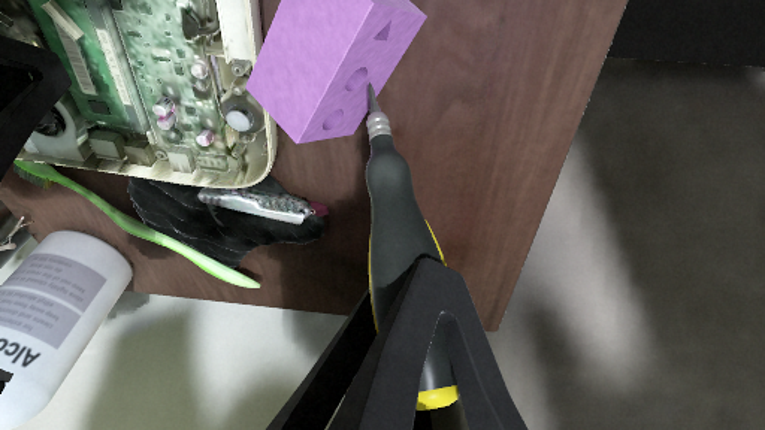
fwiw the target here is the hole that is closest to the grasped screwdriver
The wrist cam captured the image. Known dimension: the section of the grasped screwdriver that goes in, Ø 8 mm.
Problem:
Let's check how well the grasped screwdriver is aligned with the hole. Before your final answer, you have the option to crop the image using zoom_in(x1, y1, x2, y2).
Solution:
zoom_in(330, 30, 480, 180)
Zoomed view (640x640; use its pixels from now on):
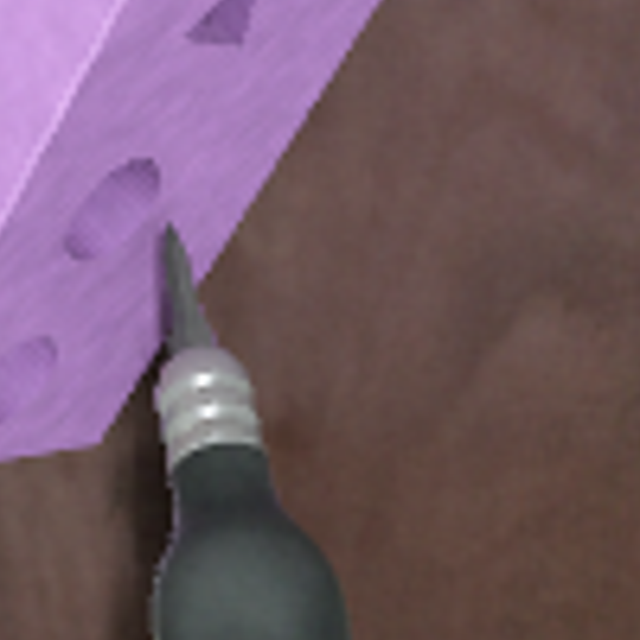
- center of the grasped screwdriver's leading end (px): (170, 225)
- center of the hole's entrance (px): (113, 211)
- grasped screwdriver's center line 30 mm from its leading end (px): (230, 523)
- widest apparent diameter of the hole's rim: 125 px
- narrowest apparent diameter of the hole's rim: 59 px
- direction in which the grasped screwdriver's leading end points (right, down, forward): [-0.17, -0.90, 0.39]
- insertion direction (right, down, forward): [-0.66, -0.71, 0.23]
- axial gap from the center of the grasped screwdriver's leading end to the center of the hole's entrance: 4.6 mm
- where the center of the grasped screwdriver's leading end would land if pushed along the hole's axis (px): (134, 190)
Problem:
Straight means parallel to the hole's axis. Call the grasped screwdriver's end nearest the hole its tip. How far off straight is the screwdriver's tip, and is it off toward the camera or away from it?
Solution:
19°, away from the camera
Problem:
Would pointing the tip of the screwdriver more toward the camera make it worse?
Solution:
No
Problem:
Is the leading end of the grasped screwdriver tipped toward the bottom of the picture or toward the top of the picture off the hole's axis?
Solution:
up
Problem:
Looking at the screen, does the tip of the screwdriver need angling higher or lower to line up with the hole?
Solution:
Lower
